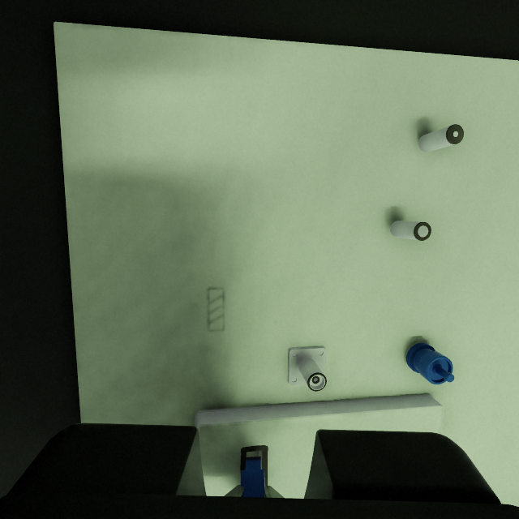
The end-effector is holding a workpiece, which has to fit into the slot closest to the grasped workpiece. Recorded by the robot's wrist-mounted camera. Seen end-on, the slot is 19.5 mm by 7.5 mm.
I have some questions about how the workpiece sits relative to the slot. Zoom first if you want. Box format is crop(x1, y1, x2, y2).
crop(190, 419, 290, 519)
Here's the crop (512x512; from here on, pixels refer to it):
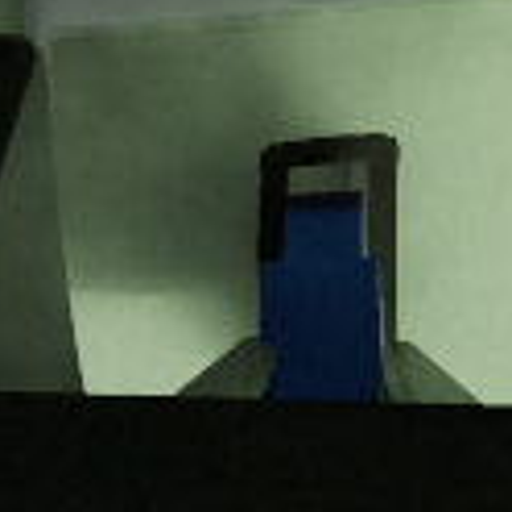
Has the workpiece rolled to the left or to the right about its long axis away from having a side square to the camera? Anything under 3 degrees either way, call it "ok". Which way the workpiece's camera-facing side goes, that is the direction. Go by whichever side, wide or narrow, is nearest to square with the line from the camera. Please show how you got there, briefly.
Across its leading end, its midline runs from (294, 292) to (369, 288)
Square to the camera, that would run from (294, 289) to (369, 292)
So it's rolled about 6° to the left
=> left
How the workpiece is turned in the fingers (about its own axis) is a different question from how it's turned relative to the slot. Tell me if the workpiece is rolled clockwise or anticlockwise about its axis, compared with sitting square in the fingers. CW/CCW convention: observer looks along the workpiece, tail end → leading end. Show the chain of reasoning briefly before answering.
Across its leading end, its midline runs from (294, 292) to (369, 288)
Square in the fingers, that would run from (294, 289) to (369, 291)
So it's rolled about 5° anticlockwise
=> anticlockwise
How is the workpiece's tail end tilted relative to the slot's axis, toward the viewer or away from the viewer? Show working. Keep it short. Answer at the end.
If it were straight, the workpiece would be seen about 41° from end-on
It's seen about 39° from end-on
Its tail end leans 41 - 39 = 2° toward the viewer, so its leading end points away from the viewer
=> toward
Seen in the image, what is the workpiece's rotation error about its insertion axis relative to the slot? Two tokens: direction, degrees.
anticlockwise 4
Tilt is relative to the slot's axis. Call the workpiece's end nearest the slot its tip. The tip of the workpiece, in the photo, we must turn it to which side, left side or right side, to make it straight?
left
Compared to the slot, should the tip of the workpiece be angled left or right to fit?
Left.
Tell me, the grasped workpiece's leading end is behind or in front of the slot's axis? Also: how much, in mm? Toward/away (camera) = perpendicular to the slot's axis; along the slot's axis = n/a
in front, 0.1 mm
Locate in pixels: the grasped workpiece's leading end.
(331, 290)
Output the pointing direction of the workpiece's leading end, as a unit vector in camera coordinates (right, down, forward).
[0.01, -0.12, 0.99]
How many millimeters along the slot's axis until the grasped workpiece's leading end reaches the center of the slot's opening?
3.2 mm
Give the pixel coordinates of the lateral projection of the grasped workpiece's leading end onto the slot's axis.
(332, 291)
